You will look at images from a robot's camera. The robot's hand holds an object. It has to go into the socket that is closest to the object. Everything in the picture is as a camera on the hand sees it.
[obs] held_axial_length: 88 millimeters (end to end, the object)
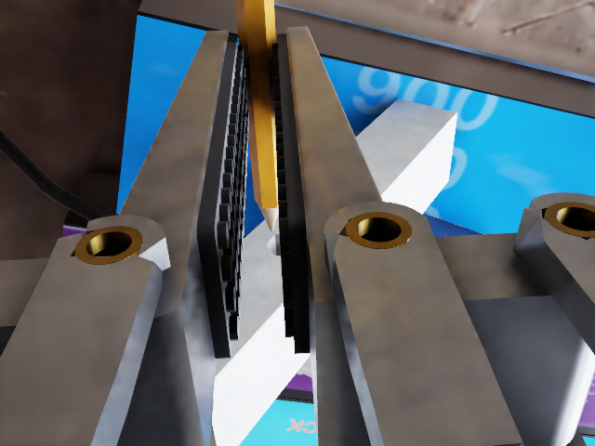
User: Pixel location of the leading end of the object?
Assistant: (271, 231)
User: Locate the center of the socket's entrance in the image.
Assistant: (285, 244)
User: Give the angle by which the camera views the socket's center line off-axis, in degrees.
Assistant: 51°
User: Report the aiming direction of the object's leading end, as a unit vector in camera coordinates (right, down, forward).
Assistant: [0.02, 0.69, 0.72]
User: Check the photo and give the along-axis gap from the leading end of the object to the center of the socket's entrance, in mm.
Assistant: 2.1 mm
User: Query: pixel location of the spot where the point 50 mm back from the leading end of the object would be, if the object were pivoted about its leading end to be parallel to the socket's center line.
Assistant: (257, 54)
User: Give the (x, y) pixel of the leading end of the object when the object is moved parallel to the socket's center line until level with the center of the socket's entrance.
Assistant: (272, 237)
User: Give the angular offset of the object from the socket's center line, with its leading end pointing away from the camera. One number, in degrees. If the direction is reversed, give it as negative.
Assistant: 9
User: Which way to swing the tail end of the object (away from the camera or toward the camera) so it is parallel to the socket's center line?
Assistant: Away
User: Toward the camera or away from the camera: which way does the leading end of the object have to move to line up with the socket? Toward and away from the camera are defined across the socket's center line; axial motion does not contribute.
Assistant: Toward
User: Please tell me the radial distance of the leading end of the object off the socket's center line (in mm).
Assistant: 4.9 mm
